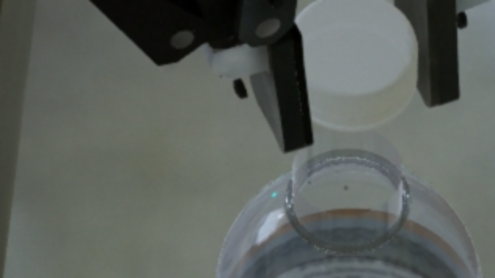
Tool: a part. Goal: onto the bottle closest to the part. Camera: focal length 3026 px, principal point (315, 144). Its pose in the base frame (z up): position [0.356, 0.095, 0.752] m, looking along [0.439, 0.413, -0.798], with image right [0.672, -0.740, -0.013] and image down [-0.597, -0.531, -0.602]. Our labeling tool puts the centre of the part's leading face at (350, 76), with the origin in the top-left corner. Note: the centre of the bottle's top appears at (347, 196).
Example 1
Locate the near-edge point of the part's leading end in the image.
(350, 132)
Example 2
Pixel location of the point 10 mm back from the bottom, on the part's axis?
(352, 49)
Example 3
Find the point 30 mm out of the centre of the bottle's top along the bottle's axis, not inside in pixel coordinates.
(347, 115)
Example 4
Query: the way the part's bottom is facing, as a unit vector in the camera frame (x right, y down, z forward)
[-0.03, 0.54, 0.84]
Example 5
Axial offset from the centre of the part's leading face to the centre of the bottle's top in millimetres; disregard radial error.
43.4 mm
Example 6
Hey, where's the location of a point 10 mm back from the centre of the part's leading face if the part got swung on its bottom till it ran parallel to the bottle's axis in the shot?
(350, 46)
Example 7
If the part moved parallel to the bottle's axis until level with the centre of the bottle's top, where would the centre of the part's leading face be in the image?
(351, 195)
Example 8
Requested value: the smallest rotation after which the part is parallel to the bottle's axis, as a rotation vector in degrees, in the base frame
[-5, 2, 0]
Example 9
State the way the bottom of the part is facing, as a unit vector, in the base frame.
[0.03, 0.08, -1.00]
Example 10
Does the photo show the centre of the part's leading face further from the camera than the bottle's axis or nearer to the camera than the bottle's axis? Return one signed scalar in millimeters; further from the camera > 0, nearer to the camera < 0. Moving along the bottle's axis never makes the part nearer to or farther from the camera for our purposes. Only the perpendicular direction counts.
0.3
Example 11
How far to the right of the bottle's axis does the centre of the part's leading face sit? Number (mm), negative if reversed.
0.7
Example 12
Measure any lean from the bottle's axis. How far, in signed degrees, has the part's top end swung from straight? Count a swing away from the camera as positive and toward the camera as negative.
-5°
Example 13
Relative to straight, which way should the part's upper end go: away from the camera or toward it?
Its upper end should go away from the camera.
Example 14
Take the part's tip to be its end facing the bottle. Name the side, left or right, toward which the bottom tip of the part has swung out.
left
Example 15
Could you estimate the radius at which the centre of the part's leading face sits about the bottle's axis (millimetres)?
0.8 mm
